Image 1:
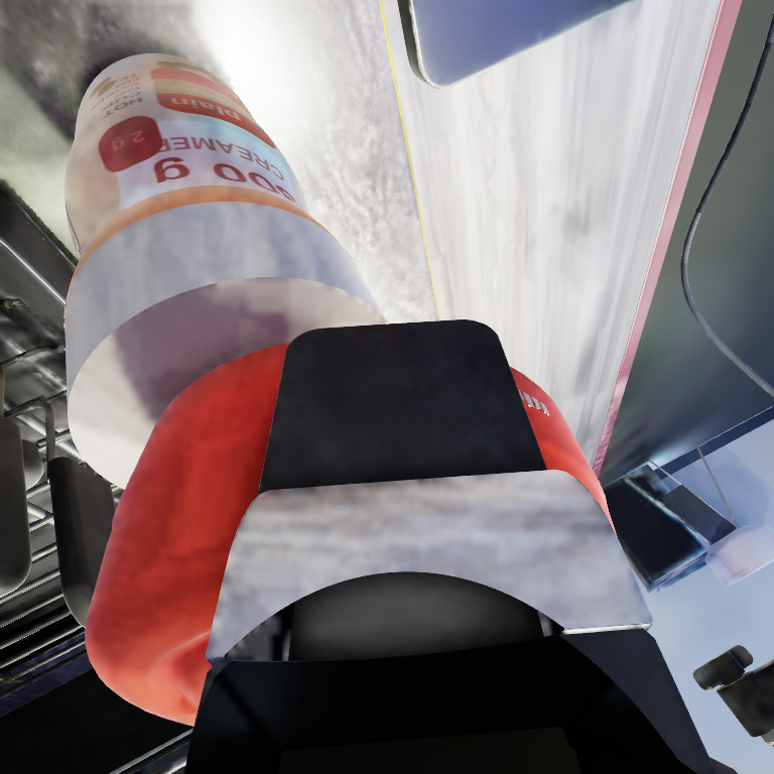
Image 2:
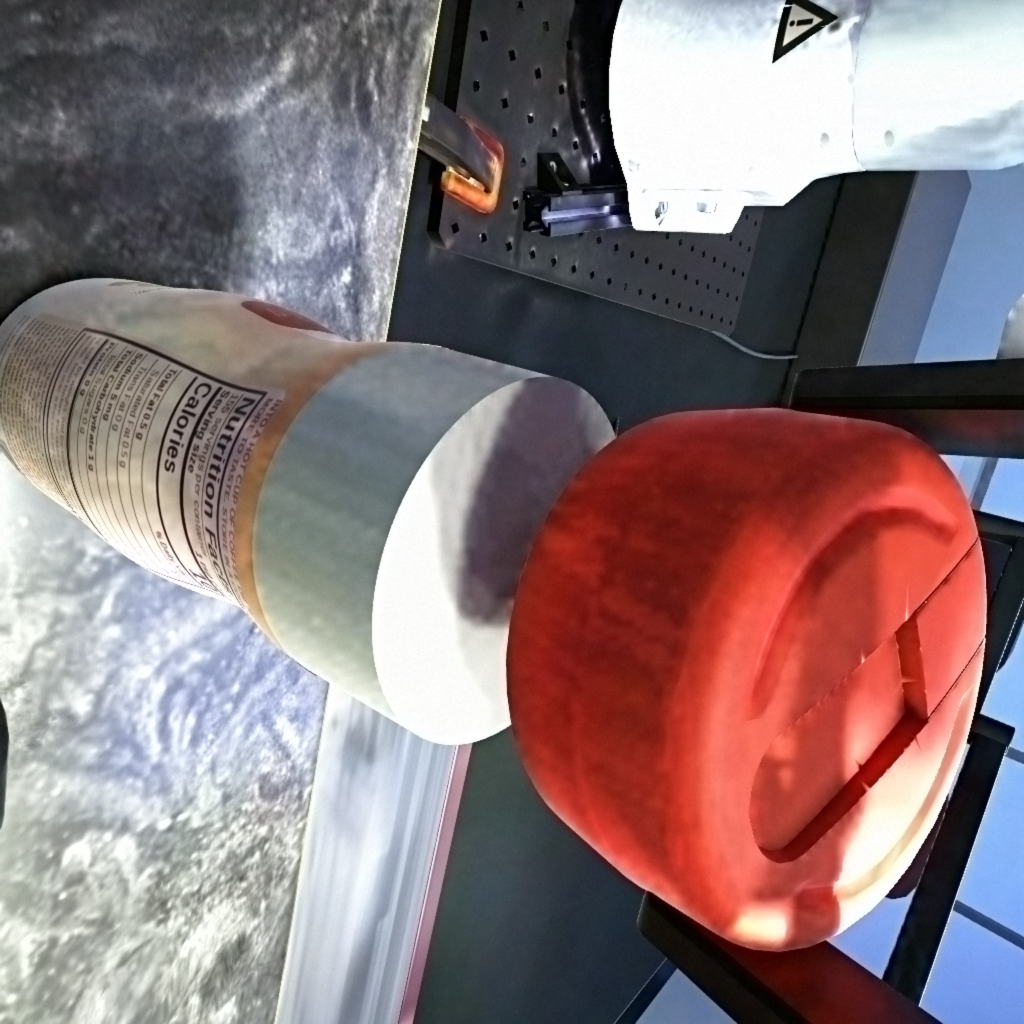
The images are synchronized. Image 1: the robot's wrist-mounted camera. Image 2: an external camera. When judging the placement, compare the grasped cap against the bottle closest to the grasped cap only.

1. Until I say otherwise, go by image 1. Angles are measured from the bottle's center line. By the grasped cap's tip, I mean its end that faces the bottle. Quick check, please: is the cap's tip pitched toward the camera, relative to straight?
No

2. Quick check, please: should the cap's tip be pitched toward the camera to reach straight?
Yes

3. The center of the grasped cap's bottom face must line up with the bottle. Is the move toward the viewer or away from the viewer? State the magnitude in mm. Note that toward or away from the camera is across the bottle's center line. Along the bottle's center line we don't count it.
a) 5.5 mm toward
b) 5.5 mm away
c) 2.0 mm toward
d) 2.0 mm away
c

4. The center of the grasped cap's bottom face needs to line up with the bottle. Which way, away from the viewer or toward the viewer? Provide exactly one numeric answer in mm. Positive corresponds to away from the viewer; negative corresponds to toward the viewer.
-2.0

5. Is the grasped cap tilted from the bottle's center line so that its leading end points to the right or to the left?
Right

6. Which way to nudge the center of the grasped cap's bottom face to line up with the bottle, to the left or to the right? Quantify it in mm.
14.1 mm left
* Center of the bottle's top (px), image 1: (260, 412)
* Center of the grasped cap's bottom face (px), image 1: (366, 489)
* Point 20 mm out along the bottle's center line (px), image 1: (284, 489)
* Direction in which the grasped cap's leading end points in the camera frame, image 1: [-0.06, -0.67, 0.74]
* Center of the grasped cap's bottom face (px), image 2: (685, 632)
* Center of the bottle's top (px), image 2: (525, 567)
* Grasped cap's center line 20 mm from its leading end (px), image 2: (791, 671)
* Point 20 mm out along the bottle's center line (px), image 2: (623, 610)
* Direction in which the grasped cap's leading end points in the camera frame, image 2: [-0.56, -0.13, 0.82]
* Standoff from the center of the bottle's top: 25.6 mm
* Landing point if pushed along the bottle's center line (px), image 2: (564, 579)
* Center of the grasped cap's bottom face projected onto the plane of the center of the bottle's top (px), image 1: (324, 395)
